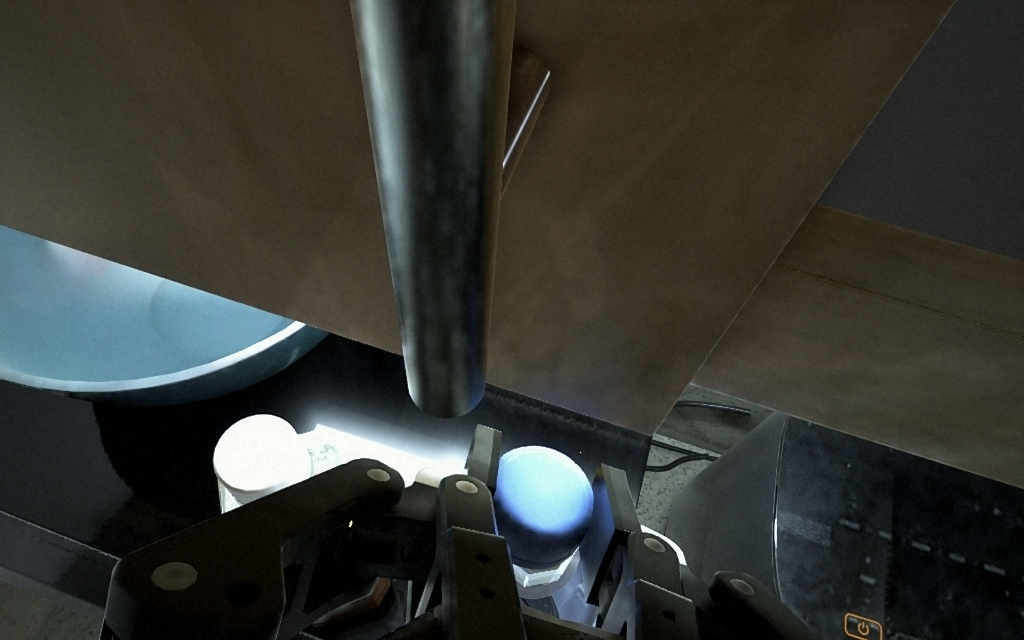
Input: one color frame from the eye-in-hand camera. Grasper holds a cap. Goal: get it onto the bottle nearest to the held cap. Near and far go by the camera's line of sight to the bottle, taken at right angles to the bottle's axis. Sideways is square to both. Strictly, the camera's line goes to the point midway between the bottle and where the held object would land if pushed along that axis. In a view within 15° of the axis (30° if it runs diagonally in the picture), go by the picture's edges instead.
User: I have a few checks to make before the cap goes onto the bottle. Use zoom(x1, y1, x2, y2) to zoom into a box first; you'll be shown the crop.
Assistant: zoom(430, 460, 610, 640)
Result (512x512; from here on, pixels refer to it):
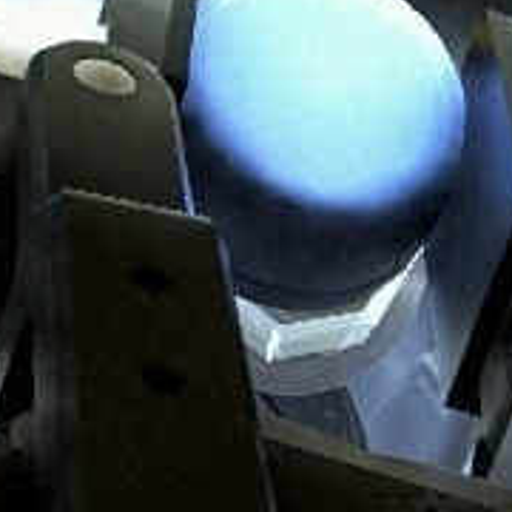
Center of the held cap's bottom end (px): (286, 158)
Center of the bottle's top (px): (303, 207)
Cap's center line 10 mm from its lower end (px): (311, 107)
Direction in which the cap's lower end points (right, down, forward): [-0.23, 0.71, 0.67]
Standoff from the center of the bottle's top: 12.5 mm
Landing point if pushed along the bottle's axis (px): (273, 190)
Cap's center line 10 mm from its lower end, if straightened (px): (297, 129)

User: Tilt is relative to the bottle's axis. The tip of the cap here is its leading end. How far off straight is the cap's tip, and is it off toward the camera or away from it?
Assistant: 16°, toward the camera

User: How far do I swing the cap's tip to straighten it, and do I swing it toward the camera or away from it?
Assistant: 16°, away from the camera

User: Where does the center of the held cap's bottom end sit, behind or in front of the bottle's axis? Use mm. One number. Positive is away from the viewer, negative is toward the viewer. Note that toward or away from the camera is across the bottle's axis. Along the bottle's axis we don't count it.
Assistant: +0.2

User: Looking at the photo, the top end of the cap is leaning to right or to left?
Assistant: right

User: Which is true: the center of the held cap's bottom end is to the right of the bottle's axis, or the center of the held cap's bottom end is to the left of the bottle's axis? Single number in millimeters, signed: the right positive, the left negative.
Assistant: -3.6

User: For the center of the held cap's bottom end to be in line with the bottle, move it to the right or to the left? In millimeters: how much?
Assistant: 3.6 mm right
